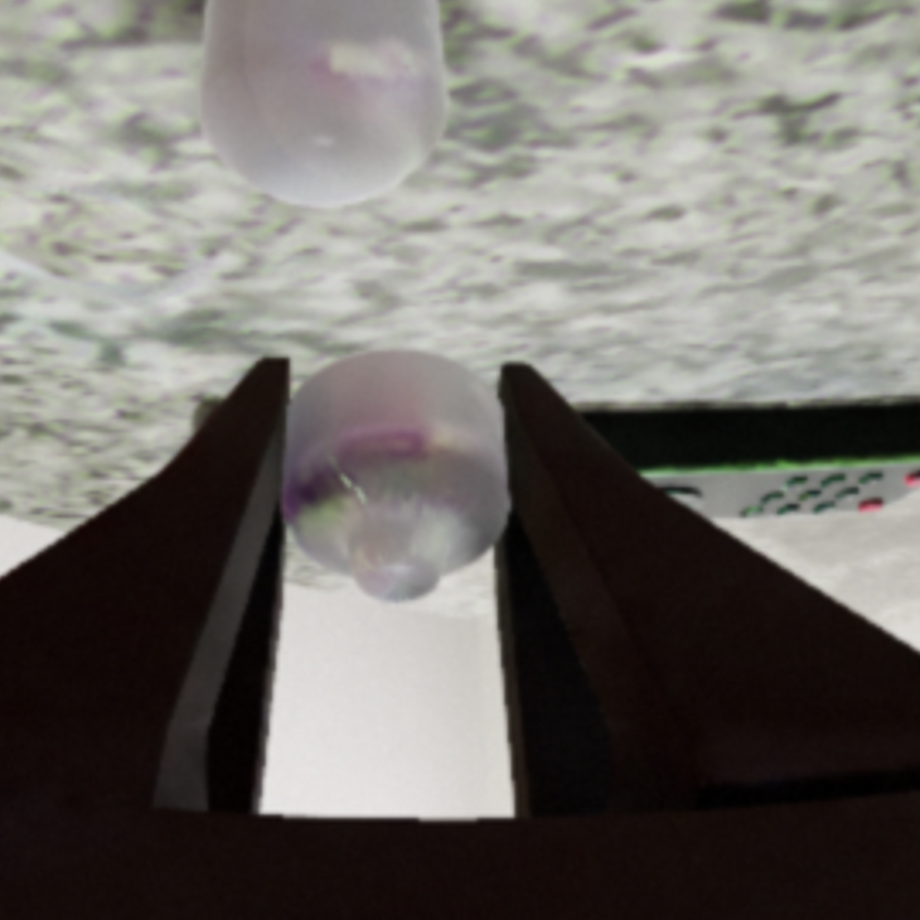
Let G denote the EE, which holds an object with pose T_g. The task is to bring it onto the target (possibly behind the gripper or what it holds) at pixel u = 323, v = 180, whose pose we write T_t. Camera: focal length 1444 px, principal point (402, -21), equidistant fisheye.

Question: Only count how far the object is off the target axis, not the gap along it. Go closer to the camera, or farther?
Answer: Farther.

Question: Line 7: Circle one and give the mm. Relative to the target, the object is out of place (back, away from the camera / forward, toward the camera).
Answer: Forward, toward the camera, 5.1 mm

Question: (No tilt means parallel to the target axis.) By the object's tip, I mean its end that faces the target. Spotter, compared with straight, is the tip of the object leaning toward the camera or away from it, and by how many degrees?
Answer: Away from the camera, 27°

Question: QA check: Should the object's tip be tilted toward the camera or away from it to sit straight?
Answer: The tip should be tilted 27° toward the camera.

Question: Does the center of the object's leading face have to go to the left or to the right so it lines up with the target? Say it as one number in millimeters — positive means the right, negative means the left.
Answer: -6.9

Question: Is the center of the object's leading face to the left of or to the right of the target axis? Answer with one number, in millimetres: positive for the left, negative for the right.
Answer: -6.9
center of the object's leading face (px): (393, 424)
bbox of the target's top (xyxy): [250, 144, 397, 212]
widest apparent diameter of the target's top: 147 px
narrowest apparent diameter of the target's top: 68 px
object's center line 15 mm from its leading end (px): (396, 534)
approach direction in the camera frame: [-0.04, -0.82, 0.58]
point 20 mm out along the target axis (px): (325, 343)
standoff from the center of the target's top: 31.1 mm
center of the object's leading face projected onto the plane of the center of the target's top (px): (384, 158)
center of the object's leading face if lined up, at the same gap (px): (327, 440)
